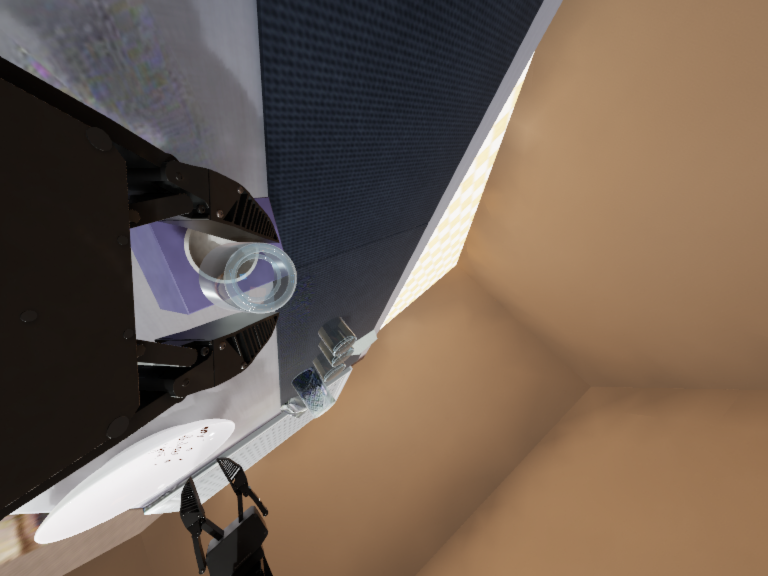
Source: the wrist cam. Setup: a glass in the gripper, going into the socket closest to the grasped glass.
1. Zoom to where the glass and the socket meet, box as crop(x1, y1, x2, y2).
crop(170, 170, 360, 360)
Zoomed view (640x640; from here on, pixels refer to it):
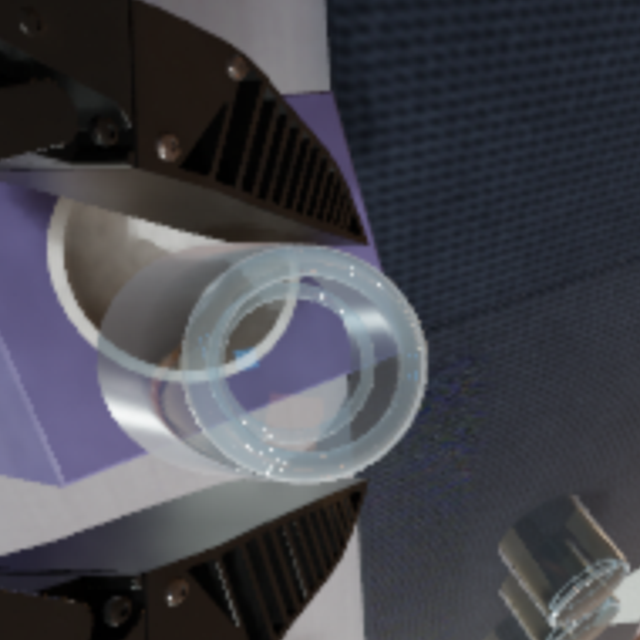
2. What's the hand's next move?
Tilt the glass's tail end 12.3° away from the viewer, pivoting on its leading end. Shift the glass 21.9 mm toward the top of the picture and 6.8 mm away from the viewer. Then guide it straight in.
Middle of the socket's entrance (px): [188, 263]
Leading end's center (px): [236, 360]
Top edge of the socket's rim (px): [179, 153]
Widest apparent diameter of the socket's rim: 235 px
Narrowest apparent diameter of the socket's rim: 208 px
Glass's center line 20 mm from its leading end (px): [272, 362]
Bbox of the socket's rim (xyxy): [63, 153, 288, 370]
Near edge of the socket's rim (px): [63, 259]
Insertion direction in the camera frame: [-0.87, -0.04, 0.49]
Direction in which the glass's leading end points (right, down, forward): [-0.74, -0.05, 0.67]
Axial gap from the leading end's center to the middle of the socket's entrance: 28.3 mm
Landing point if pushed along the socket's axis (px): [166, 357]
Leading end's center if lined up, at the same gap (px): [259, 259]
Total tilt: 12.3°
